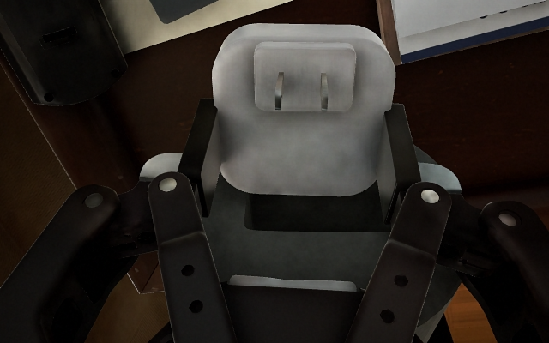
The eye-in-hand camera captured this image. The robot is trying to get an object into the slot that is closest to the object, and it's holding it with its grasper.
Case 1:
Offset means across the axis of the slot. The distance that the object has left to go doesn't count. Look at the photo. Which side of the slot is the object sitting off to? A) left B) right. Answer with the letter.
A

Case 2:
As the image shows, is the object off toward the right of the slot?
No

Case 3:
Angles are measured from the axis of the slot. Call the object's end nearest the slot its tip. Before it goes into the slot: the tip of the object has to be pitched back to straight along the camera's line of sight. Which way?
Away from the lens

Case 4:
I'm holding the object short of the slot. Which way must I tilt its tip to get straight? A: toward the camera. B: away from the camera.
B

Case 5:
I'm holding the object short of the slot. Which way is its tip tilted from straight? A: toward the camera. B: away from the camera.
A

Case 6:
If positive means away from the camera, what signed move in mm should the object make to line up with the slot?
-10 mm
